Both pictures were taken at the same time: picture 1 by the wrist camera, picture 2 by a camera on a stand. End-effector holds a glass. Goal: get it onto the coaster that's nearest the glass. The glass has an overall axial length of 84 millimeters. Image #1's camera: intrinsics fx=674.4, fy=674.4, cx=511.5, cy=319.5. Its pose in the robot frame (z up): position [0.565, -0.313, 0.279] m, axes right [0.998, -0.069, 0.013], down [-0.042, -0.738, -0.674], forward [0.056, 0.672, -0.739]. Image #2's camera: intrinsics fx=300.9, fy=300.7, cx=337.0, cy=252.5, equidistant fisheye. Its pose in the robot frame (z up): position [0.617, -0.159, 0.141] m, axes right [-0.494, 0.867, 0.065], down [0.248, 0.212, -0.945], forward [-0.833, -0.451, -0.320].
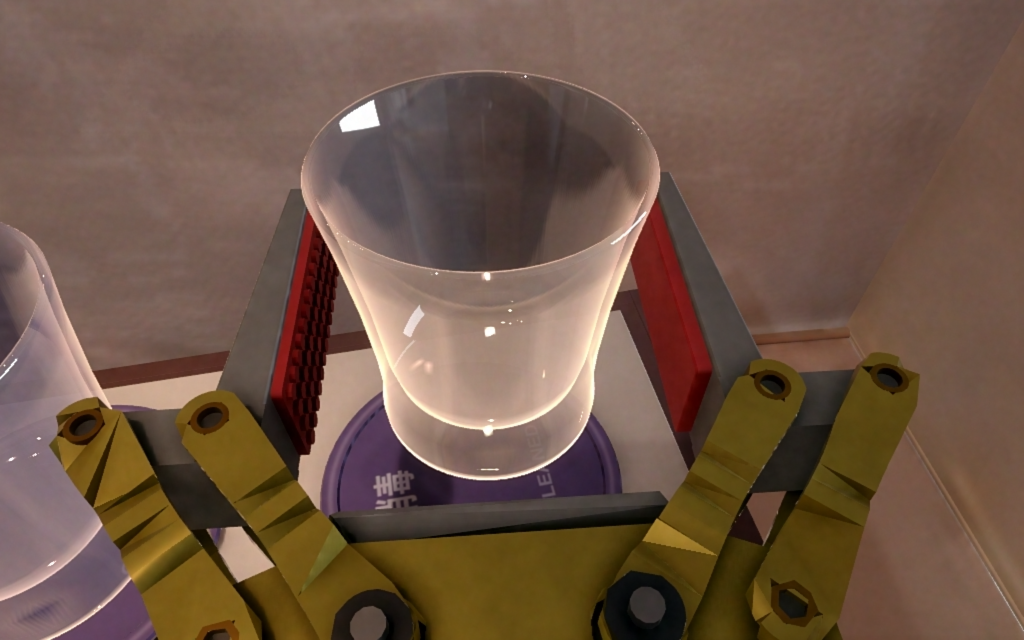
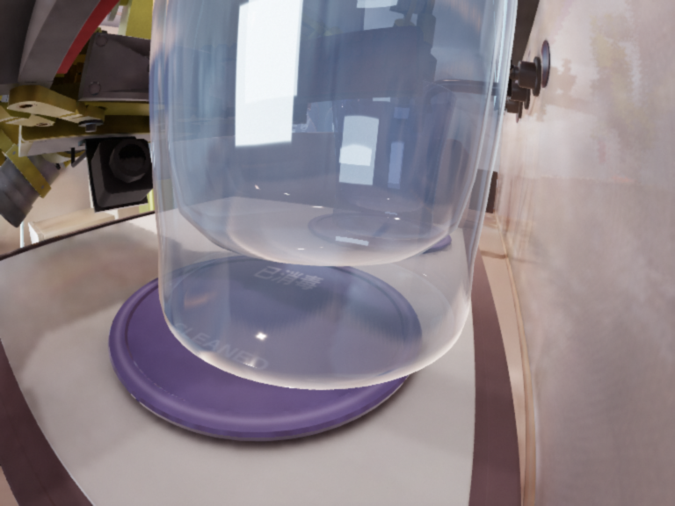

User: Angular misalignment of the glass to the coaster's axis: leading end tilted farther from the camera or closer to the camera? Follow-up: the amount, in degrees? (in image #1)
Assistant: 0°
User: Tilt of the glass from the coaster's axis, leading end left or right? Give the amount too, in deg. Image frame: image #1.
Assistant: 0°
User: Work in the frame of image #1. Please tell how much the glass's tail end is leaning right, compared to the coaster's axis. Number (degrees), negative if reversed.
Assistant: 0
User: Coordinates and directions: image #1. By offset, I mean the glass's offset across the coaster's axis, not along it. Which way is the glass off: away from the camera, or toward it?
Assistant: away
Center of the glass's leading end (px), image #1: [489, 390]
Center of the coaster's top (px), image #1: [472, 478]
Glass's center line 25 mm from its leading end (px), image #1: [487, 336]
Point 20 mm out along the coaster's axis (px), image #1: [470, 442]
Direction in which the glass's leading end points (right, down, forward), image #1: [-0.01, 0.67, 0.74]
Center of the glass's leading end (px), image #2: [315, 290]
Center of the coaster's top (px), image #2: [263, 308]
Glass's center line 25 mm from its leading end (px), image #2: [321, 171]
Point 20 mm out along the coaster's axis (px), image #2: [261, 240]
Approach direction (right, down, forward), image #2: [-0.06, 0.95, 0.32]
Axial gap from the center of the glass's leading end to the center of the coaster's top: 14.5 mm
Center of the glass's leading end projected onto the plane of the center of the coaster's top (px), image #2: [313, 345]
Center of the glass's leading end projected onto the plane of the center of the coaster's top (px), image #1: [489, 417]
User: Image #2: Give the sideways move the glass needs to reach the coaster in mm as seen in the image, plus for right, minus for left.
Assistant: -12.8 mm
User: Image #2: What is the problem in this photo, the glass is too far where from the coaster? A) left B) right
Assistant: B
